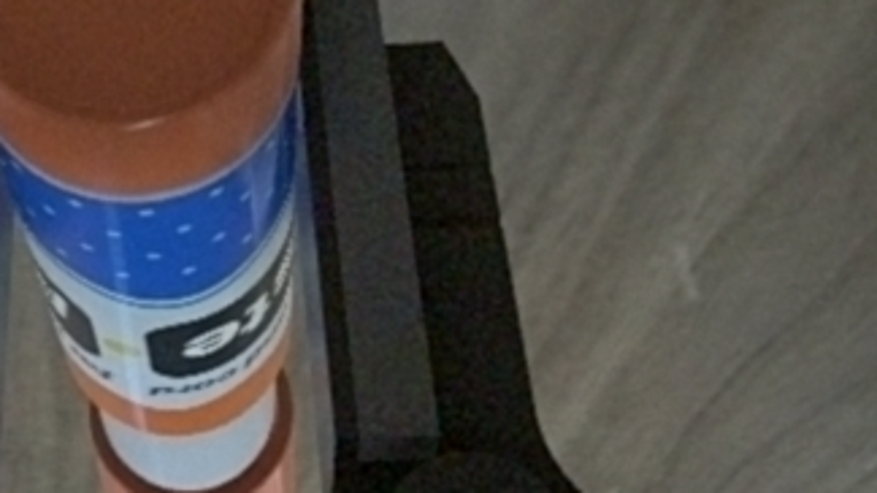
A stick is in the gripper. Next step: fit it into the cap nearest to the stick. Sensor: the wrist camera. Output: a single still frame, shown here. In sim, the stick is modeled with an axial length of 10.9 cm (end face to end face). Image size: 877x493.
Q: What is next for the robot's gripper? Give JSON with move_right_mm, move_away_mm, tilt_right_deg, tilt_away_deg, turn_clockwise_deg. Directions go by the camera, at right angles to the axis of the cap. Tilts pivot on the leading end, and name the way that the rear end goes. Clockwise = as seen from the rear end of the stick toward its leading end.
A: {"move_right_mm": 0.3, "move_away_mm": 1.8, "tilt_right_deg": 1, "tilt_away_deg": 10, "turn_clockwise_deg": 0}
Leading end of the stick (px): x=187, y=397
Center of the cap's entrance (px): x=190, y=407
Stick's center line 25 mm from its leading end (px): x=177, y=334
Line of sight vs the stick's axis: 15°
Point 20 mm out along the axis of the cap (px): x=182, y=330
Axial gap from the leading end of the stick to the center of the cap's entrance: 7 mm
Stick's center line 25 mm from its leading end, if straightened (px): x=175, y=294
